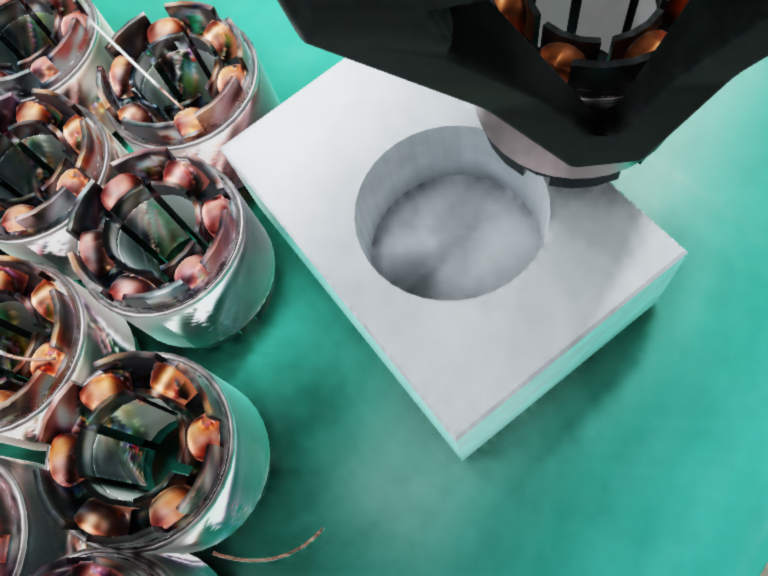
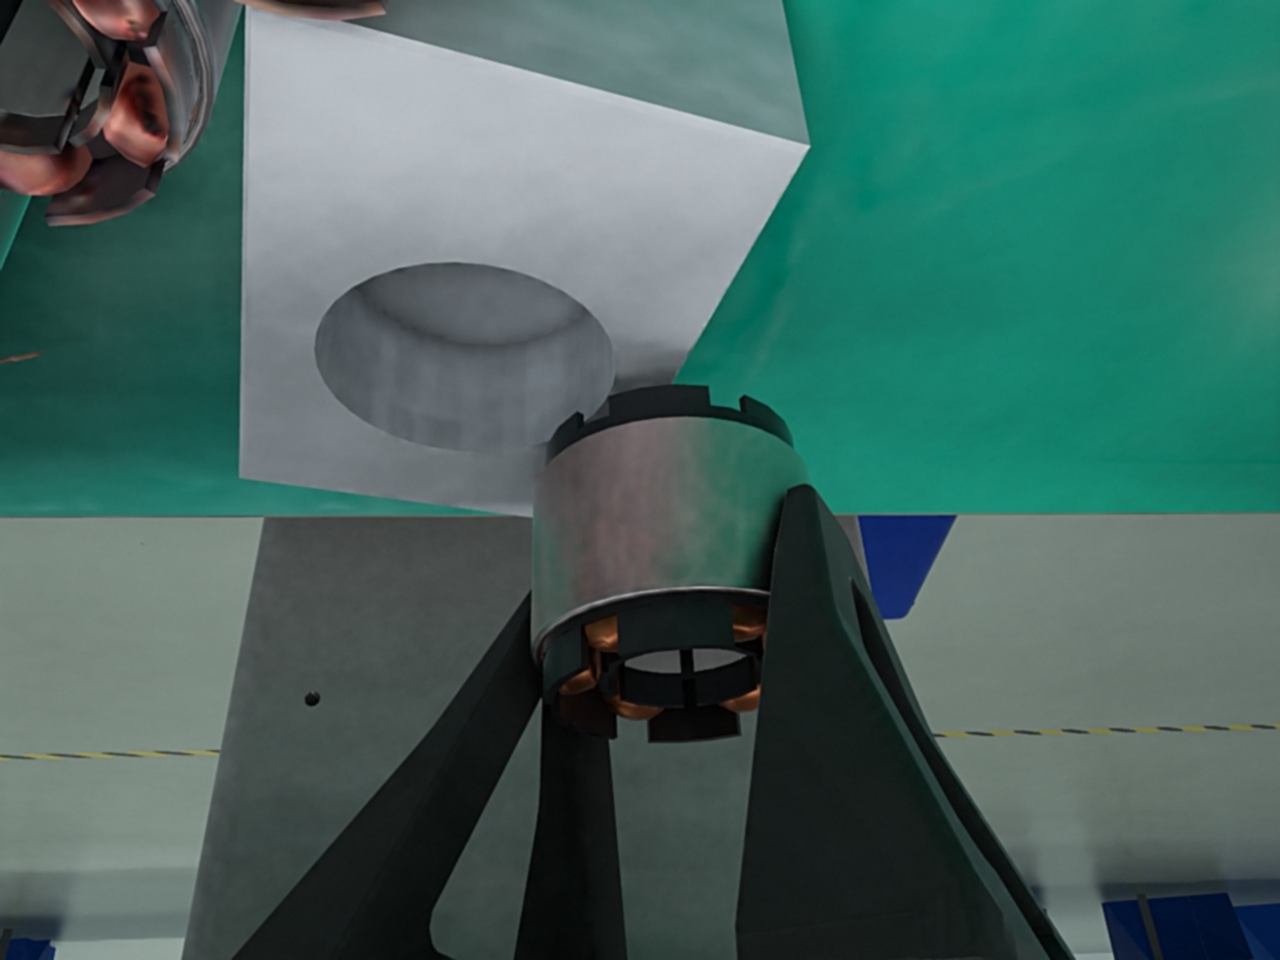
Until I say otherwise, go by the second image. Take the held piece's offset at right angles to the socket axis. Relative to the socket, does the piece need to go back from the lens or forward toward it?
Forward toward the lens, 12 mm.

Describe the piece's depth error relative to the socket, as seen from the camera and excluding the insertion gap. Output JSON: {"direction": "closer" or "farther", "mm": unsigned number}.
{"direction": "farther", "mm": 12}

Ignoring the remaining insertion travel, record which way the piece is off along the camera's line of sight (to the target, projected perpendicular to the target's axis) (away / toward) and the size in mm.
Away, 12 mm

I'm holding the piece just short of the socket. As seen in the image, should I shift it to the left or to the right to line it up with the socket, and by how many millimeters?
To the left, 32 mm

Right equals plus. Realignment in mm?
-32 mm

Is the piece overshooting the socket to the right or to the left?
right
